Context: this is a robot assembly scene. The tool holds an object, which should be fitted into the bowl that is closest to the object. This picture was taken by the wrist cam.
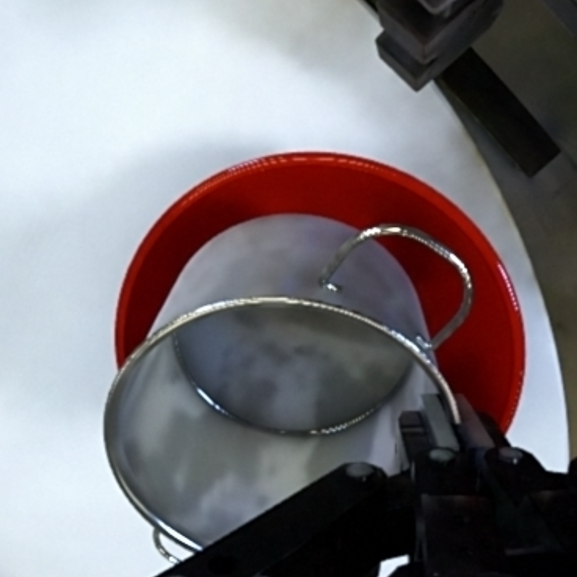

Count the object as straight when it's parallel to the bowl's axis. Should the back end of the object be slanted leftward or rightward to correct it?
It should be slanted leftward.
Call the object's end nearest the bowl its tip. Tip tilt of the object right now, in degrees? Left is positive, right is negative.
+8°
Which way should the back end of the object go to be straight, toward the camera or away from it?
Toward the camera, by 7°.
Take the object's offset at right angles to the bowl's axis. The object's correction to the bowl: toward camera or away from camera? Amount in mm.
Away from camera, 15.2 mm.
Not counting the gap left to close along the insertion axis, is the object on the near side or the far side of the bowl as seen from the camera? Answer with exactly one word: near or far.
near
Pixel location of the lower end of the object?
[294, 334]
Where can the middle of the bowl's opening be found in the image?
[311, 370]
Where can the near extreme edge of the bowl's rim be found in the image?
[386, 178]
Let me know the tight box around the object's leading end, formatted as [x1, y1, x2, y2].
[170, 212, 420, 434]
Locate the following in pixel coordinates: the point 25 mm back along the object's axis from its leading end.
[290, 373]
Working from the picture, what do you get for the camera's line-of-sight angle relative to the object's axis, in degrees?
29°
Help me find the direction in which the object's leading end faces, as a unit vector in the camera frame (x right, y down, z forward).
[0.01, -0.52, 0.86]
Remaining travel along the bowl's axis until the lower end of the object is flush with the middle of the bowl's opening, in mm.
10.1 mm
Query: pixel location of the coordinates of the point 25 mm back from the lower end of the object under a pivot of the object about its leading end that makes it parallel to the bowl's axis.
[282, 361]
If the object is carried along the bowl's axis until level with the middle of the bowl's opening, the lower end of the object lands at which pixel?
[298, 325]
